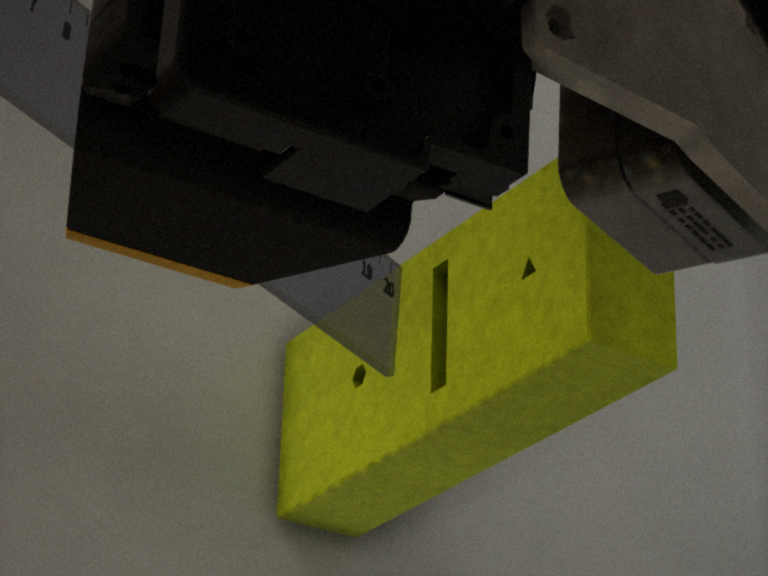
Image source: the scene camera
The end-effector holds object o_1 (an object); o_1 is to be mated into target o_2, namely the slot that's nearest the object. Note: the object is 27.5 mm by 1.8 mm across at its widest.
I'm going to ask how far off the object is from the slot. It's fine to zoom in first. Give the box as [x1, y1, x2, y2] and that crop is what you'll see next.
[250, 190, 520, 460]
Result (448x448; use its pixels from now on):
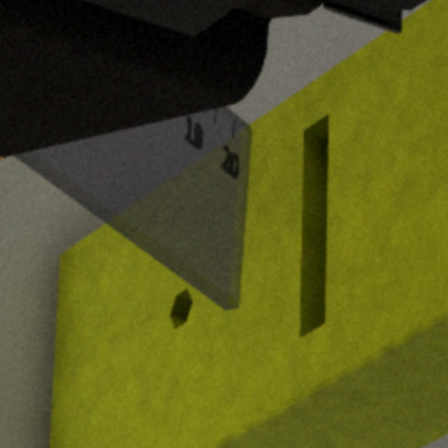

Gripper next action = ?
Swing the object's rear end 13° toward the bottom of the picture and 25° further from the camera, pivoting on its leading end. Twist it 3° anticlockwise, as seen from its rear end. Shift the object 2.2 mm toward the top of the picture and 4.0 mm nearer to the camera. Then slide it straight in.
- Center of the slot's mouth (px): (314, 225)
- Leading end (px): (240, 219)
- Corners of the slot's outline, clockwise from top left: (303, 130), (328, 113), (325, 323), (299, 338)
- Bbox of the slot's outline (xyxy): [299, 113, 328, 338]
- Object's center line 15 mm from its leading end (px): (185, 176)
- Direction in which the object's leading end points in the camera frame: [0.49, 0.39, 0.78]
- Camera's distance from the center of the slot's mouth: 48.7 cm
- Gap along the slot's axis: 9.2 mm
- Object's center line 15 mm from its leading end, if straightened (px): (147, 190)
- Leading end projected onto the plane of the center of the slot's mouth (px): (295, 236)
